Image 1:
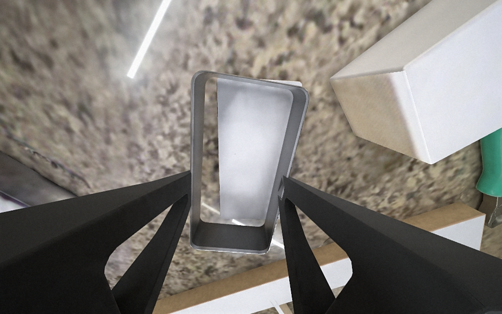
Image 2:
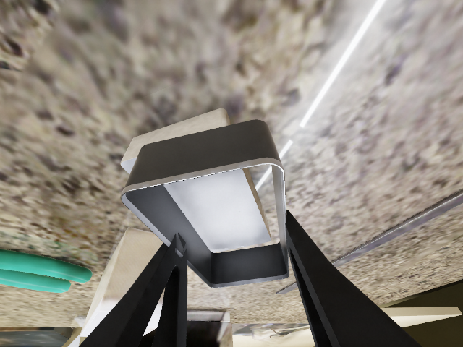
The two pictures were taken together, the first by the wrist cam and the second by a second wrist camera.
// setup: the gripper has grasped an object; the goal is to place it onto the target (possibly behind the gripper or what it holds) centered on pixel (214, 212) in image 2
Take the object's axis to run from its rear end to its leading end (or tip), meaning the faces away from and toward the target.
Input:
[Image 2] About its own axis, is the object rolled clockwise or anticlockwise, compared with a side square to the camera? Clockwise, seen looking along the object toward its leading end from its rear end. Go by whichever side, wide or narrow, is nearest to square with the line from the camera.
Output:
Anticlockwise
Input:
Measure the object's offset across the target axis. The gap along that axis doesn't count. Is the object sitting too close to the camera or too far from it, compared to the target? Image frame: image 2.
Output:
Too close
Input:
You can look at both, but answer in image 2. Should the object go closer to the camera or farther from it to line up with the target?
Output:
Farther
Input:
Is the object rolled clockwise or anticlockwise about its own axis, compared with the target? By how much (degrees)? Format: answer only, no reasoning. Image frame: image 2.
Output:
5.3° clockwise
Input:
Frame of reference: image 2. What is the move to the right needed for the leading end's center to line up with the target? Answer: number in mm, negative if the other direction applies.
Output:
-8.5
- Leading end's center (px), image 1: [240, 166]
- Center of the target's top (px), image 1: [254, 161]
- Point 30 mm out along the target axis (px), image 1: [258, 184]
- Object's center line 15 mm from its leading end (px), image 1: [239, 176]
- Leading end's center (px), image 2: [229, 209]
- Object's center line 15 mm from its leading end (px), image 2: [231, 234]
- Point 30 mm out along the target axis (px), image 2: [214, 265]
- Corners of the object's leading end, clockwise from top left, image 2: [134, 146], [268, 115], [281, 243], [211, 254]
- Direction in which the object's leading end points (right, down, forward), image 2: [-0.06, -0.70, 0.71]
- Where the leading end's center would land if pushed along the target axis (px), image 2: [229, 205]
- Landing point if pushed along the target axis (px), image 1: [240, 164]
